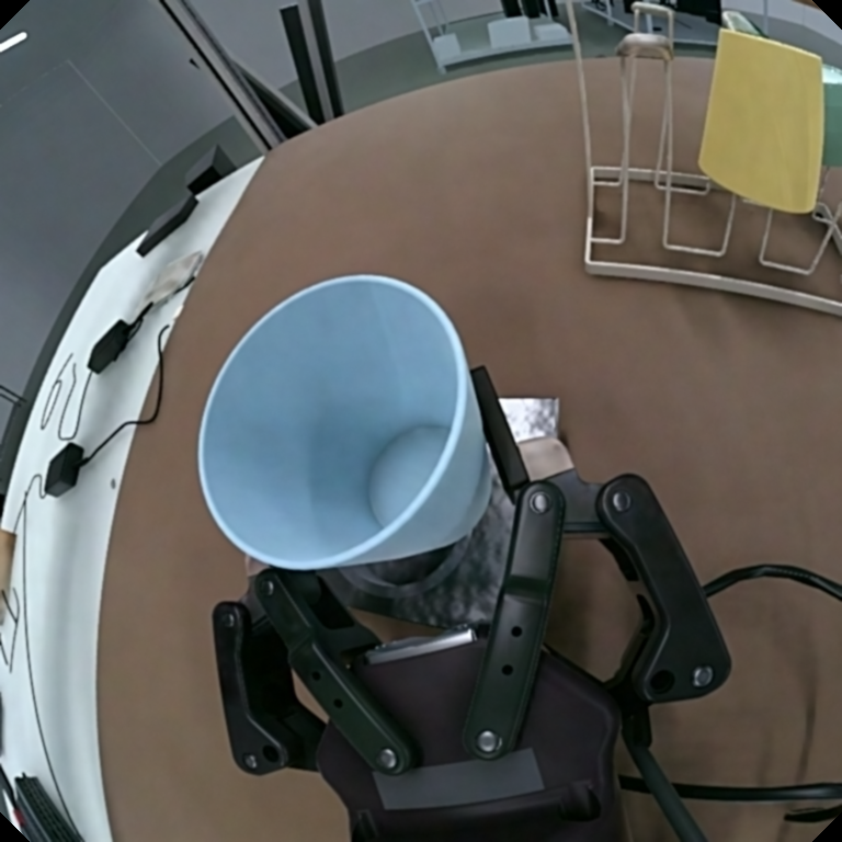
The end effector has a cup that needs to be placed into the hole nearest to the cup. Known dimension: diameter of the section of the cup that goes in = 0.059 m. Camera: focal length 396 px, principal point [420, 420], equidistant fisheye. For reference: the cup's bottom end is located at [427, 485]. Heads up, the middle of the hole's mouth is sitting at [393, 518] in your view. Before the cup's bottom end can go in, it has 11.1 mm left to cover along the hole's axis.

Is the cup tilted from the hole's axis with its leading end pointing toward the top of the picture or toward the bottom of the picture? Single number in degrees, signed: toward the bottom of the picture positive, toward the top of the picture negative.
-3
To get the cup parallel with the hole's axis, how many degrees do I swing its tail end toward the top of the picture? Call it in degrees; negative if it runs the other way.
+3
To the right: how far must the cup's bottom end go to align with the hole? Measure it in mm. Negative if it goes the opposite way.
-19.6
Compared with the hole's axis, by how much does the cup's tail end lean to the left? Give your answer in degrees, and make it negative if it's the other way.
0
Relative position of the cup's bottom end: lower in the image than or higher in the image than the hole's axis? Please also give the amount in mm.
10.6 mm higher
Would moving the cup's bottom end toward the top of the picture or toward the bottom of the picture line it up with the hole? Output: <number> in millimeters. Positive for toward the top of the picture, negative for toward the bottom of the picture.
-10.6
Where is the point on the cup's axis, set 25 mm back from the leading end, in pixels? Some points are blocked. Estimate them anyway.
[404, 470]
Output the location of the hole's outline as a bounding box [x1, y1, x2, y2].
[334, 454, 460, 585]
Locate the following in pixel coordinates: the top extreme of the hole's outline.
[395, 453]
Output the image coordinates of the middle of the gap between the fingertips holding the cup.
[369, 409]
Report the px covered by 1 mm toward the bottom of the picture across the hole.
2.2
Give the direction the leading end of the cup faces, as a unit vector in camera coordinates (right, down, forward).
[0.34, 0.35, 0.87]
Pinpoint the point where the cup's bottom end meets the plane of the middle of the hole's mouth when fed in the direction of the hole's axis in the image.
[435, 491]
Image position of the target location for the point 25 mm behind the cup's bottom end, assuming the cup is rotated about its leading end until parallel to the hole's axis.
[404, 466]
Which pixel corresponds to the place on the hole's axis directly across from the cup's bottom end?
[383, 513]
